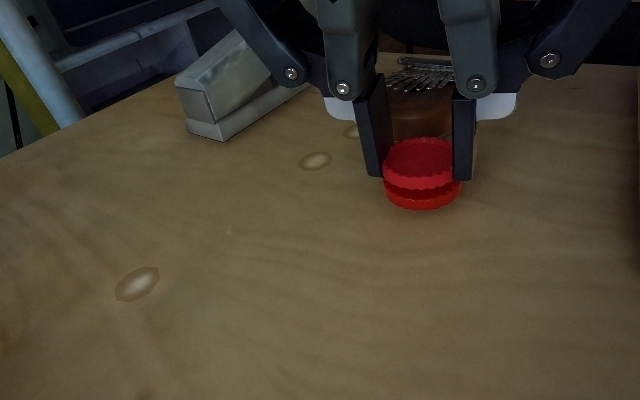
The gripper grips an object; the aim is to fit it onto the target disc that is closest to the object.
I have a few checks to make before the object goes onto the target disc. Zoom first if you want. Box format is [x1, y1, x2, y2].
[330, 120, 470, 260]
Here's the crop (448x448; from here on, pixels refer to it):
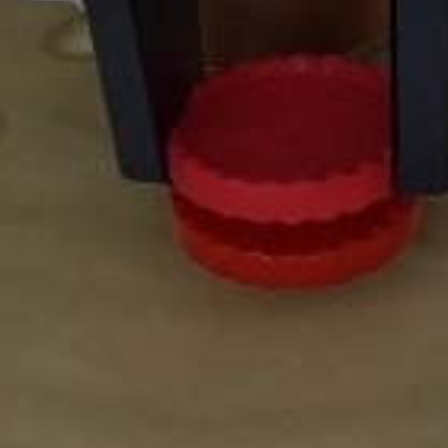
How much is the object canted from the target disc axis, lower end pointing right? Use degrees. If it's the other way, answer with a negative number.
1
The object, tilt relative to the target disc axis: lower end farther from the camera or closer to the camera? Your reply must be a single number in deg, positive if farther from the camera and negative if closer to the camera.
-1
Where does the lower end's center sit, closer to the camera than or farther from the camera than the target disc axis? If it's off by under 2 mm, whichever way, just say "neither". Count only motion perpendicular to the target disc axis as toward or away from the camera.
neither
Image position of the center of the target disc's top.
(291, 179)
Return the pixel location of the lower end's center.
(290, 153)
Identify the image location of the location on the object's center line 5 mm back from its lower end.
(288, 120)
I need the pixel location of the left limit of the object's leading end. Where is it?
(166, 162)
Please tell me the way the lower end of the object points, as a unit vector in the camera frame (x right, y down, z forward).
[0.19, 0.79, 0.58]
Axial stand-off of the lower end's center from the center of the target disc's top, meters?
0.0042 m
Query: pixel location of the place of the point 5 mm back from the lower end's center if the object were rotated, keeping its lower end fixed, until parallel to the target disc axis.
(289, 121)
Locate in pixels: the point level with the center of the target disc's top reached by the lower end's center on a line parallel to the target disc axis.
(291, 180)
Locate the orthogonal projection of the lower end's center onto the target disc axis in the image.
(290, 152)
